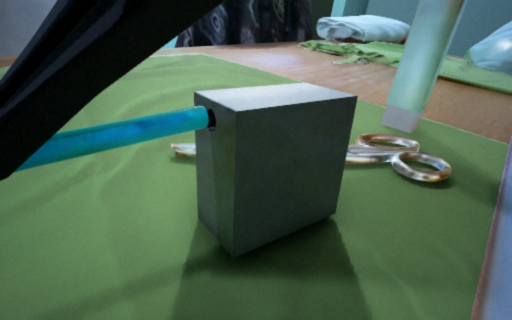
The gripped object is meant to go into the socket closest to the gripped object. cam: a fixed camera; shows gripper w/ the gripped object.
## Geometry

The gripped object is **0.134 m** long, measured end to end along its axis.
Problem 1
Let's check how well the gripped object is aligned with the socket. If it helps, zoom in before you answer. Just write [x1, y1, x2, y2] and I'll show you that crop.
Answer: [100, 30, 240, 170]
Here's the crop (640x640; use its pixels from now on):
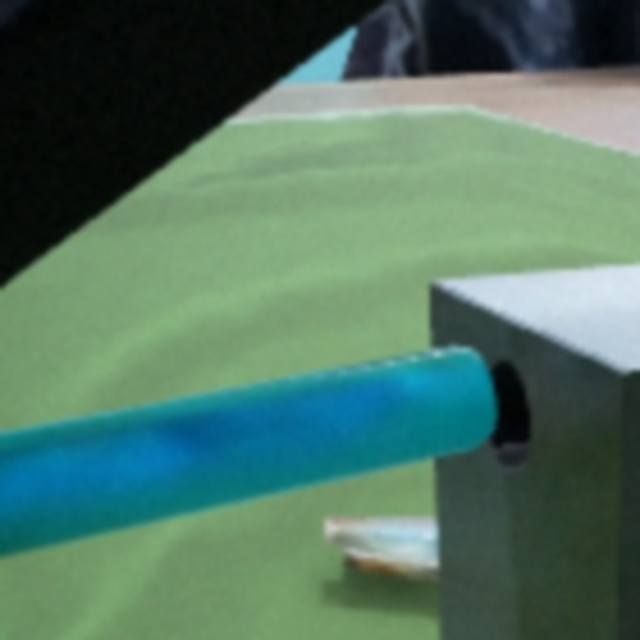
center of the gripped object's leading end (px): [480, 394]
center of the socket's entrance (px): [507, 417]
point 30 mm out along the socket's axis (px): [94, 475]
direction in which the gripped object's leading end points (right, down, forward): [0.83, -0.27, 0.48]
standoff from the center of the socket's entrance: 2.7 mm
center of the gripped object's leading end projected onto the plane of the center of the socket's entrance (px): [513, 389]
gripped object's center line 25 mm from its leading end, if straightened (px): [130, 440]
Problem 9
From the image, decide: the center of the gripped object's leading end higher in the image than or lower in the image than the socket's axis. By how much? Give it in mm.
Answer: higher, 2.0 mm
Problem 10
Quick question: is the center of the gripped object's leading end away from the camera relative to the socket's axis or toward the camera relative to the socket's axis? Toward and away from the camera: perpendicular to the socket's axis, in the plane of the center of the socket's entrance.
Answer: toward
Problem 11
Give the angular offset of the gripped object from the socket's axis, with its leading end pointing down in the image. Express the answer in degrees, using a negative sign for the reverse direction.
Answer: -4
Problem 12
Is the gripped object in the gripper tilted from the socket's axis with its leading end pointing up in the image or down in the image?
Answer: up
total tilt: 5 degrees
